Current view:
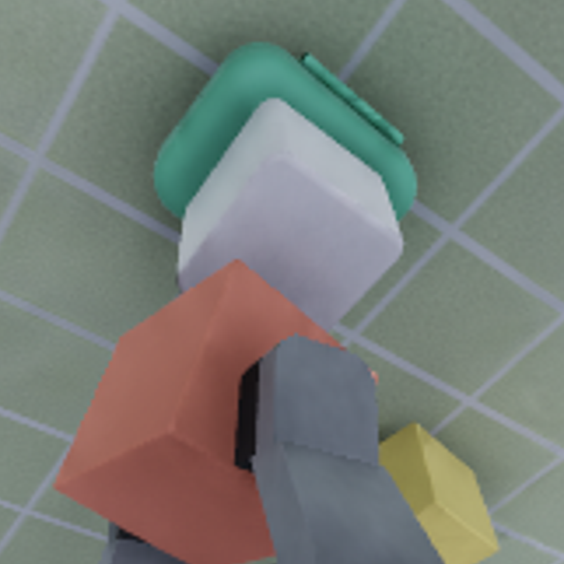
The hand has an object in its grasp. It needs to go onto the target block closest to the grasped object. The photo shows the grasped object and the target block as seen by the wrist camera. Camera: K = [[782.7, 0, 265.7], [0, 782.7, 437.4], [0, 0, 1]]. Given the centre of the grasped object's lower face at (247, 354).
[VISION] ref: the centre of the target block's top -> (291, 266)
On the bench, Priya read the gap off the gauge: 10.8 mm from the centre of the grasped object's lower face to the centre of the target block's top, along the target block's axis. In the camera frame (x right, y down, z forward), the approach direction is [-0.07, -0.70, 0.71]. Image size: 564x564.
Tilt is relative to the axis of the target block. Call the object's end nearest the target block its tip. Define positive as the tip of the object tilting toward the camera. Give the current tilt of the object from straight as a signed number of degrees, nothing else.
12
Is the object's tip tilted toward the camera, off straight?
Yes.
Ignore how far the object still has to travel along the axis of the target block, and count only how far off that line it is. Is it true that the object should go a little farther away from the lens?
No
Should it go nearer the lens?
Yes
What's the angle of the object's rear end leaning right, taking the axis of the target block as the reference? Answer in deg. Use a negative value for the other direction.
-18
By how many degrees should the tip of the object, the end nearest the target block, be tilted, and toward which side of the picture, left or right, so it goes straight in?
18° to the left
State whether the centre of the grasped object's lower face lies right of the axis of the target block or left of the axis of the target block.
left
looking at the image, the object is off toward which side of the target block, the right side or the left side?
the left side
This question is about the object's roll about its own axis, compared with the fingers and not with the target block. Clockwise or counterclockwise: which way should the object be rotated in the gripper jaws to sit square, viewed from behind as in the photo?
Counterclockwise
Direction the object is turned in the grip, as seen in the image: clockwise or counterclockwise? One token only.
clockwise
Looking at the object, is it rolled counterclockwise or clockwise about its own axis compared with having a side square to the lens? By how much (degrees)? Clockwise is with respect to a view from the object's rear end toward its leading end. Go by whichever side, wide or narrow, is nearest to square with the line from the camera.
clockwise, 31 deg
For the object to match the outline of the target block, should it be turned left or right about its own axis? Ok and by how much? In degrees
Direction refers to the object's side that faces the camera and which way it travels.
left, 8 deg
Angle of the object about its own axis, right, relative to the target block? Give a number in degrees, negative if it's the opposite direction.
8
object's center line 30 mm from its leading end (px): (203, 495)
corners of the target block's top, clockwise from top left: (276, 144), (417, 244), (303, 362), (167, 288)
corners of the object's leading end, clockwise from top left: (120, 332), (237, 256), (380, 377), (254, 428)
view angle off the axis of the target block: 33 deg
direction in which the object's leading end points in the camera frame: [0.23, -0.83, 0.52]
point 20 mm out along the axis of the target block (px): (302, 332)
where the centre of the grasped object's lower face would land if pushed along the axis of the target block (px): (244, 319)
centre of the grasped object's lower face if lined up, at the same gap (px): (297, 300)
